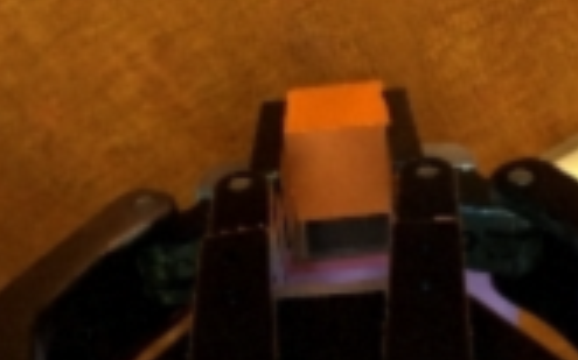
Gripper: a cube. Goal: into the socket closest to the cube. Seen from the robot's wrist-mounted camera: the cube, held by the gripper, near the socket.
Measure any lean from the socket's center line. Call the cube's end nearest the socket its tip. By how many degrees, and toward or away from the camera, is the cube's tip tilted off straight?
5 degrees, away from the camera.
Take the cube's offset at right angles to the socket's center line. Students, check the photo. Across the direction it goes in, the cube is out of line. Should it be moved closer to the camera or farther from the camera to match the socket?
Farther
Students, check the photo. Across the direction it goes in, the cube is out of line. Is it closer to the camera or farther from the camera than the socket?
Closer
